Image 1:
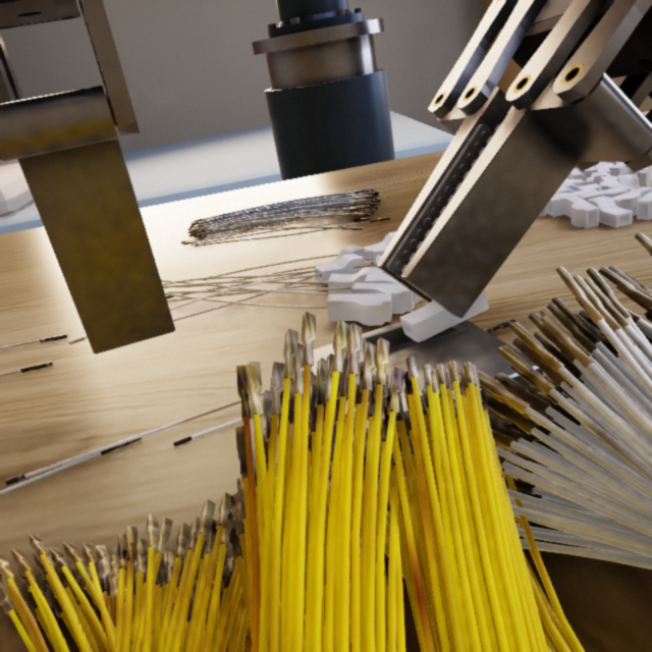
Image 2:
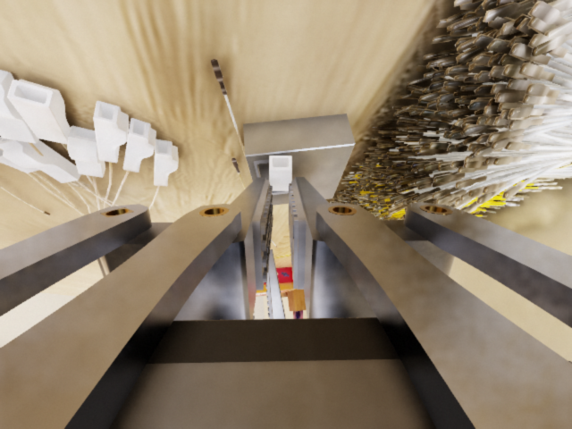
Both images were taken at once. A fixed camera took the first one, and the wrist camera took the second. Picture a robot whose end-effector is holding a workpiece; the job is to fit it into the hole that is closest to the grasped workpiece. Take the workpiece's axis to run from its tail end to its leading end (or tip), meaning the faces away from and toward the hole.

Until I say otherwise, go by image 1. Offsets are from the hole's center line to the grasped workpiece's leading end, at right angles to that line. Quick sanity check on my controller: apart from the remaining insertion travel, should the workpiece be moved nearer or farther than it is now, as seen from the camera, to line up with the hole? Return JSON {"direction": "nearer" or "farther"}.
{"direction": "nearer"}

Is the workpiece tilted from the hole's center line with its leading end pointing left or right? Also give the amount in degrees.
right, 10 degrees

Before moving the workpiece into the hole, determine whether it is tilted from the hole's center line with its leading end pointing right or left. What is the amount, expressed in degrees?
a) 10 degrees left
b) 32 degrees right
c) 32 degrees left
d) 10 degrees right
d

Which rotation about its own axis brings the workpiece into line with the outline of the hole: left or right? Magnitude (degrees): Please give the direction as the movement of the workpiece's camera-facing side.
right, 2 degrees

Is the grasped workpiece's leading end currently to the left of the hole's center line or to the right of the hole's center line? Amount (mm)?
right, 13.9 mm

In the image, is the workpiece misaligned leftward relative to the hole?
No

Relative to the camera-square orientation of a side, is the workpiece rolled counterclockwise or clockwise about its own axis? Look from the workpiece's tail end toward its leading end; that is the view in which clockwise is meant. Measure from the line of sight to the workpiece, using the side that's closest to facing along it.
counterclockwise

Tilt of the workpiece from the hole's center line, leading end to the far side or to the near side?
near side

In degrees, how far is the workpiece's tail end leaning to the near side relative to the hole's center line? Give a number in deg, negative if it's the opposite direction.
-2
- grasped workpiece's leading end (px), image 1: (446, 322)
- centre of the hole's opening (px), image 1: (405, 336)
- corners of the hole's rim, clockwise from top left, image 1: (353, 342), (435, 315), (457, 330), (371, 359)
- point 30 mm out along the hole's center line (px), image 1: (394, 250)
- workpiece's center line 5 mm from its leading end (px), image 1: (442, 308)
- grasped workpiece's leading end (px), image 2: (280, 168)
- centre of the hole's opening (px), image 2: (273, 179)
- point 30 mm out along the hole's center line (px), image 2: (279, 231)
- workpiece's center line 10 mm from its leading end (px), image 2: (280, 188)
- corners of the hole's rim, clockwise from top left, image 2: (256, 164), (285, 161), (286, 191), (263, 194)
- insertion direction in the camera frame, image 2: [-0.12, -0.92, 0.38]
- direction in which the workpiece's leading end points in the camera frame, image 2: [-0.01, -0.97, 0.24]
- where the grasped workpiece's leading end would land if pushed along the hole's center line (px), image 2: (279, 164)
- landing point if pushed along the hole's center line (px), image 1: (447, 329)

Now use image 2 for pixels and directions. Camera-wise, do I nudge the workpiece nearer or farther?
farther
